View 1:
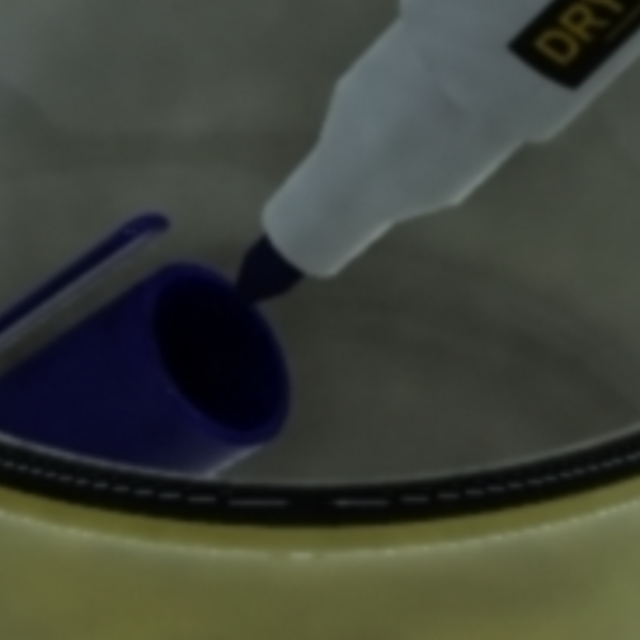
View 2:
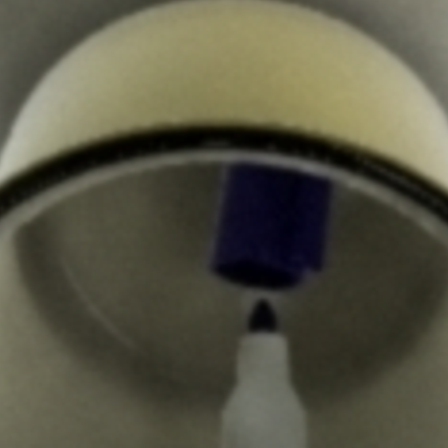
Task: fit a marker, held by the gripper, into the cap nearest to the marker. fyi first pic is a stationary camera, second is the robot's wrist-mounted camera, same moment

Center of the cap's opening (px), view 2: (256, 275)

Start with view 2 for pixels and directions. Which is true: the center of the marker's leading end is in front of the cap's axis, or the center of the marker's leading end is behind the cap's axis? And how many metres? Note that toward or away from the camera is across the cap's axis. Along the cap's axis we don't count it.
0.0022 m in front

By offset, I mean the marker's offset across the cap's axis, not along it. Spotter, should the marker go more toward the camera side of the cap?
No
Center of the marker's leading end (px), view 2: (262, 298)
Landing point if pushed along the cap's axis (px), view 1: (198, 324)
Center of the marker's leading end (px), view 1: (240, 298)

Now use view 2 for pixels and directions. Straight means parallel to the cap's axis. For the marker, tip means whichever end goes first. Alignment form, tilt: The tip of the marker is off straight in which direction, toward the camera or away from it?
The tip is off straight by 6.8° away from the camera.

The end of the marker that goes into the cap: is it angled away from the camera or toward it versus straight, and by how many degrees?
Away from the camera, 6.8°

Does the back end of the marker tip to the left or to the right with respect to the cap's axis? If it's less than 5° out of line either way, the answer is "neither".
Right
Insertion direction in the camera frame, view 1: [-0.76, 0.46, 0.45]
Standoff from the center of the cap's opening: 0.0046 m
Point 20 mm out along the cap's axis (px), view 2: (239, 390)
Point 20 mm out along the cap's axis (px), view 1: (407, 234)
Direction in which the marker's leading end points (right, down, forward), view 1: [-0.67, 0.61, 0.42]
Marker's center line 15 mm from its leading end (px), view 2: (263, 384)
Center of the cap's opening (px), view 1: (218, 352)
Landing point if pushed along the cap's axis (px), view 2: (266, 272)

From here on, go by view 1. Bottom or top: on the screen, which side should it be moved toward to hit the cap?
bottom
